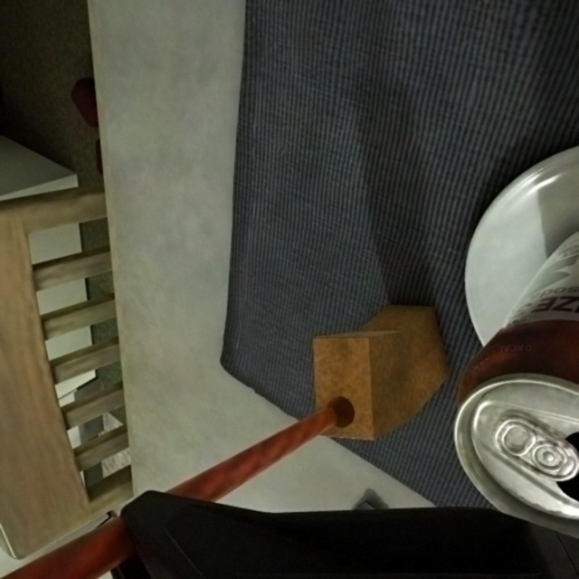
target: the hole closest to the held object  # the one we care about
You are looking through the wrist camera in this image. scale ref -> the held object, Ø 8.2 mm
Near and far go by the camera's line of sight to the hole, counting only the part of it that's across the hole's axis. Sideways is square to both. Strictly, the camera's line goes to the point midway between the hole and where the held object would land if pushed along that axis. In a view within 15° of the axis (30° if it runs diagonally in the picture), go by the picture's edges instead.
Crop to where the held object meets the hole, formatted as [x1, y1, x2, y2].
[280, 370, 380, 470]
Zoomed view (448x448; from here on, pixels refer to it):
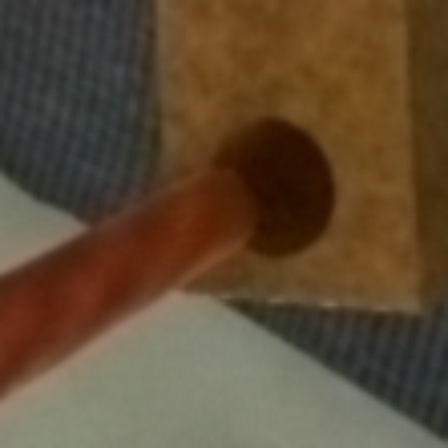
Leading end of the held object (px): (217, 210)
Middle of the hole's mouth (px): (270, 187)
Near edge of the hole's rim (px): (329, 163)
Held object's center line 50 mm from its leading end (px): (39, 314)
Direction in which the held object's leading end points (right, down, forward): [0.35, 0.04, 0.94]
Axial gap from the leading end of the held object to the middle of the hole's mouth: 8 mm
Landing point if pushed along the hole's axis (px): (252, 196)
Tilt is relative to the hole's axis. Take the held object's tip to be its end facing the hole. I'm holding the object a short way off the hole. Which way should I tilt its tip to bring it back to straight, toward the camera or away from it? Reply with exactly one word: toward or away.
toward
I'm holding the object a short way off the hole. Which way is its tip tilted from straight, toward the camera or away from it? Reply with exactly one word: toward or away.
away
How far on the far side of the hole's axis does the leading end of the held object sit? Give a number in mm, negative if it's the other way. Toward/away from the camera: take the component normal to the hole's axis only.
2
